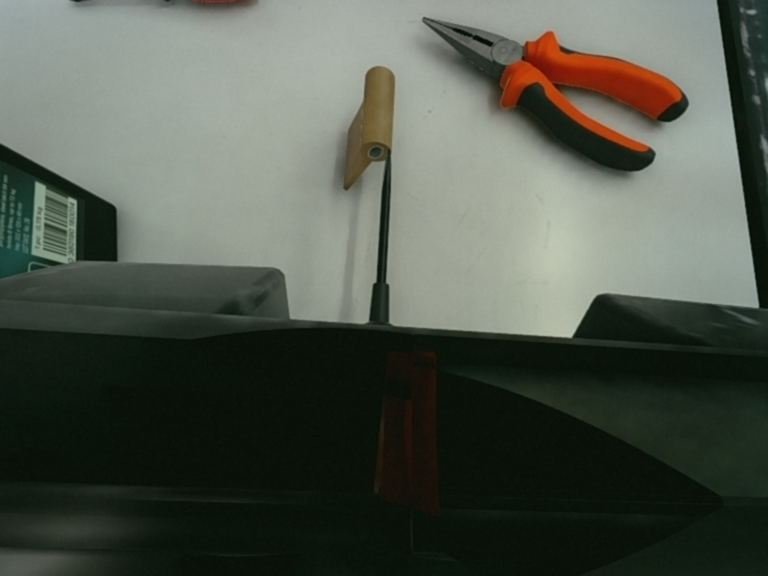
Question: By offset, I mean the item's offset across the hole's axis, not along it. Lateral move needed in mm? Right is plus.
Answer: -6 mm

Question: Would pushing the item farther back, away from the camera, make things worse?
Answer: No
